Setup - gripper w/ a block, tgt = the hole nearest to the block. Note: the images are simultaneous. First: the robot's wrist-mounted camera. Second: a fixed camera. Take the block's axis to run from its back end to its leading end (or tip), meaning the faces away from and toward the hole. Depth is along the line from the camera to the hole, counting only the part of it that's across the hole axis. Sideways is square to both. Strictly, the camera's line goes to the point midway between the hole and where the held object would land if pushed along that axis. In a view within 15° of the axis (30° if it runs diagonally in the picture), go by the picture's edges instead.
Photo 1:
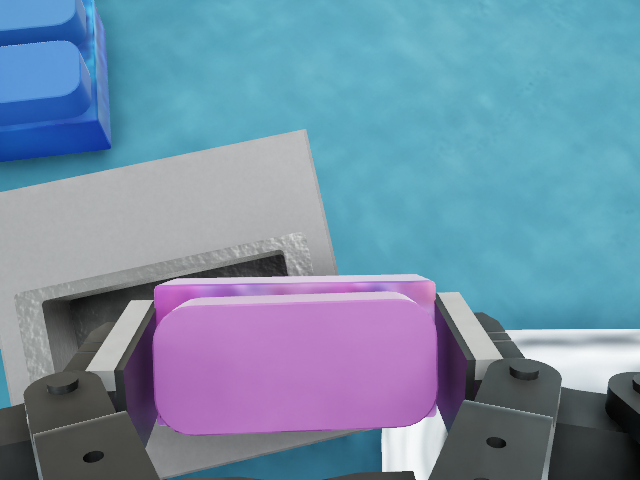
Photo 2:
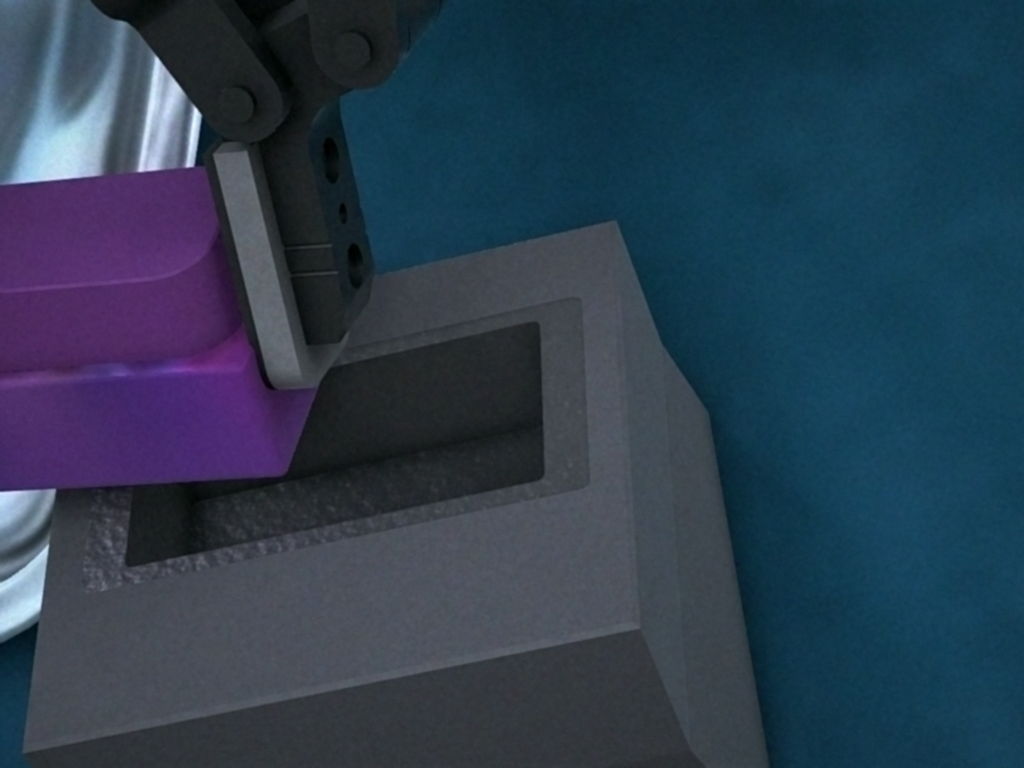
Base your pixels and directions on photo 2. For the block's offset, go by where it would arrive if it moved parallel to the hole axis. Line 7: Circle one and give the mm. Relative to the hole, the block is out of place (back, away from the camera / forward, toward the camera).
Back, away from the camera, 18 mm
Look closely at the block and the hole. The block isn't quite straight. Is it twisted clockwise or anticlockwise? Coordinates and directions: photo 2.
clockwise
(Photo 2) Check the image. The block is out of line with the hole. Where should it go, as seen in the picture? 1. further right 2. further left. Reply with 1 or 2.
1
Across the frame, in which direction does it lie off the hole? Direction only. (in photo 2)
left
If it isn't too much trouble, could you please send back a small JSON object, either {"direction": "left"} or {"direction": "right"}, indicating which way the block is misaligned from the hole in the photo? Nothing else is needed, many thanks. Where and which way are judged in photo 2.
{"direction": "left"}
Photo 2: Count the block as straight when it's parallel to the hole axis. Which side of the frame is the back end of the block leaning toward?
Right
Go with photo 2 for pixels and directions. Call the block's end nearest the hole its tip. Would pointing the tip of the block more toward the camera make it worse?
Yes
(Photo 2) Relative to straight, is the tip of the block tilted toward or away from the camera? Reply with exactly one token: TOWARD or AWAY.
TOWARD
